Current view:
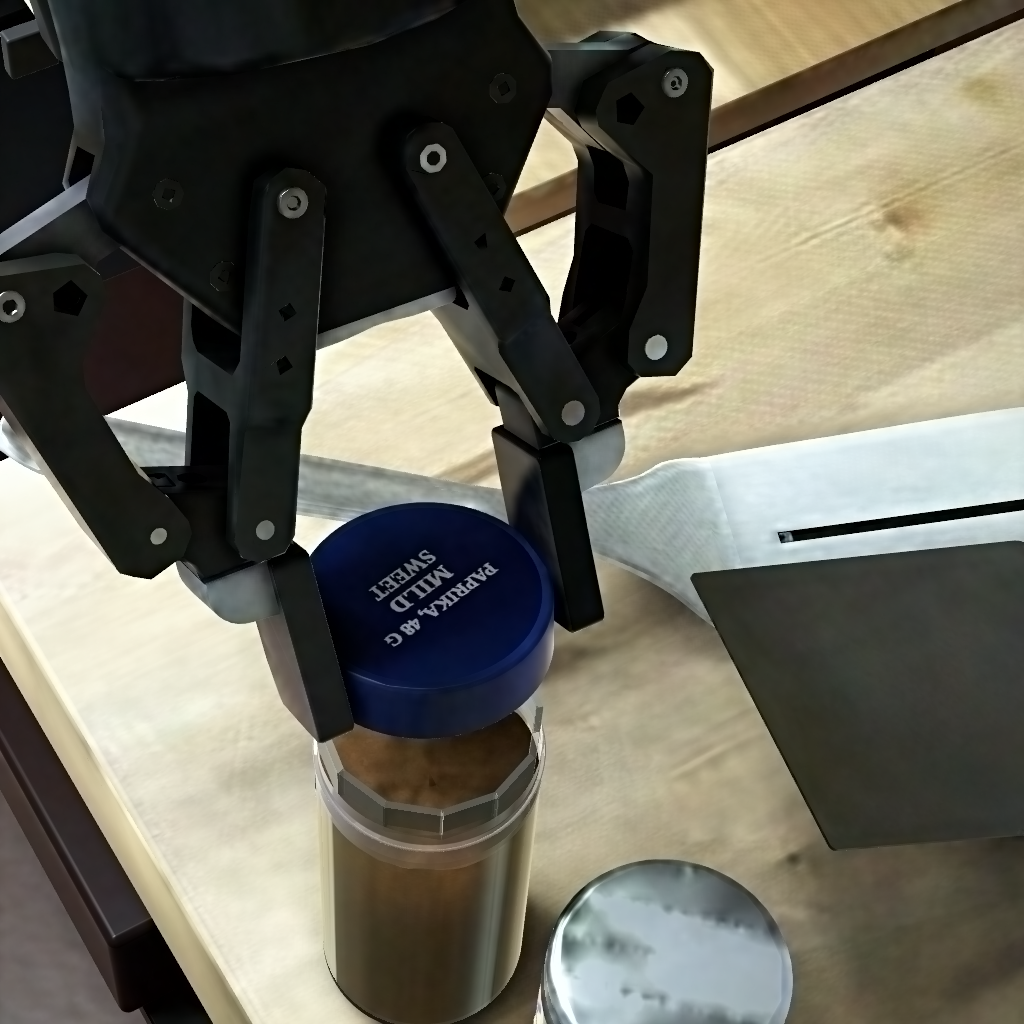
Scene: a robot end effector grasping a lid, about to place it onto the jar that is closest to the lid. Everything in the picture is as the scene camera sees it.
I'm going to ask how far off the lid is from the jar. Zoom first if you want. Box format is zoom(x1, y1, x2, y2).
zoom(100, 400, 690, 990)
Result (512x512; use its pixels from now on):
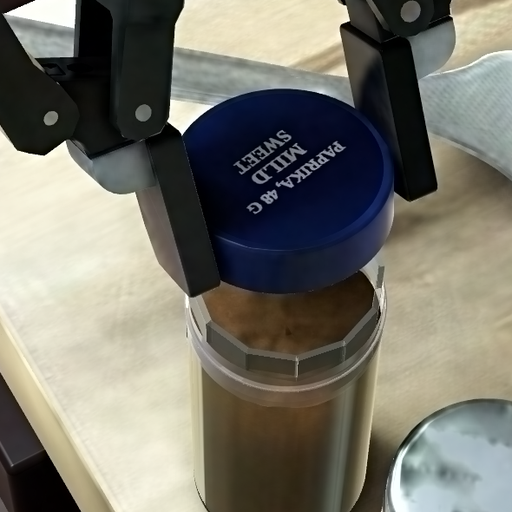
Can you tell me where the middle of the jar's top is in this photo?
[287, 273]
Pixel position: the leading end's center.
[283, 207]
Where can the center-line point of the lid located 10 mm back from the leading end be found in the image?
[282, 176]
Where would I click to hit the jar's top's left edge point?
[190, 268]
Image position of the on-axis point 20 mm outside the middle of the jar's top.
[290, 225]
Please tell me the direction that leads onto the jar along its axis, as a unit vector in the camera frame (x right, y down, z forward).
[-0.06, 0.57, 0.82]
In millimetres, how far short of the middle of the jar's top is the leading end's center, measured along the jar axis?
6.9 mm
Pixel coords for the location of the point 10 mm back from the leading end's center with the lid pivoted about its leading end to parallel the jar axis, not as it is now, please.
[284, 182]
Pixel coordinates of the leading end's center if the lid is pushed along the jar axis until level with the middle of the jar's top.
[282, 224]
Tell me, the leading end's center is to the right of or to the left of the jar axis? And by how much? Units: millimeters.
1.8 mm left
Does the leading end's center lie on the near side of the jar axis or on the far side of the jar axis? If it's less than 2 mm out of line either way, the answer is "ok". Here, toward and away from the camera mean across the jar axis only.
far side
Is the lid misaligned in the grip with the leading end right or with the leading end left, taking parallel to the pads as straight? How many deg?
1° left
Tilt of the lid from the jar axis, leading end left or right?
right
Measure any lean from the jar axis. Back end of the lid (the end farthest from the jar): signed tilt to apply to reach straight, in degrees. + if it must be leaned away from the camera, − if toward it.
-9°
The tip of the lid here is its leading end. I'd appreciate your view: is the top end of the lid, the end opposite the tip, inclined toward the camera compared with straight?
No
